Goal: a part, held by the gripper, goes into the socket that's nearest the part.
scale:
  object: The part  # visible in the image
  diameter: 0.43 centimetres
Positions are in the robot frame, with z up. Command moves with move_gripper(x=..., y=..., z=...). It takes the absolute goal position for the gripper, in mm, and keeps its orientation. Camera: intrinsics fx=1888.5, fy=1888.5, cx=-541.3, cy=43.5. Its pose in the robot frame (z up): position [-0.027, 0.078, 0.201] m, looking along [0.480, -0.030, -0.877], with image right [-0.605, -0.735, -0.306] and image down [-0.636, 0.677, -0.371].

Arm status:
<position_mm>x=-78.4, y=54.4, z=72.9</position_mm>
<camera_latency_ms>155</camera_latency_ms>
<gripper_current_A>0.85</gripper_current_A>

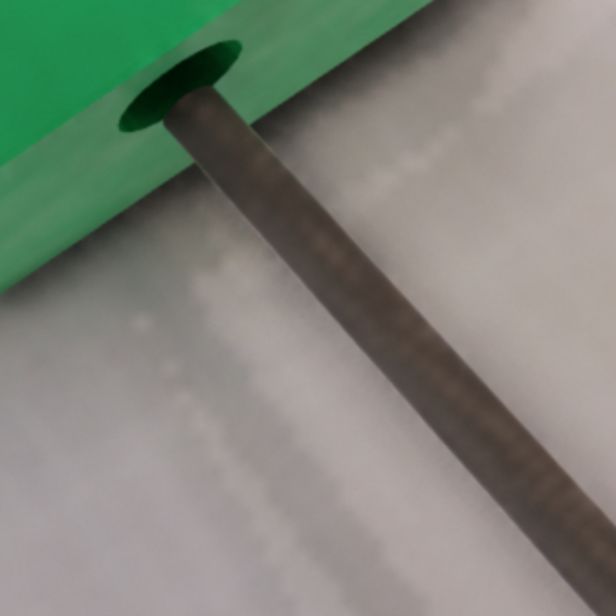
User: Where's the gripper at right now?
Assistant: x=-78.4, y=54.4, z=72.9
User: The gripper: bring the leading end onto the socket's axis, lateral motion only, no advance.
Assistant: move_gripper(x=-78.4, y=54.2, z=73.6)
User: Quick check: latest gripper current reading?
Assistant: 0.85 A
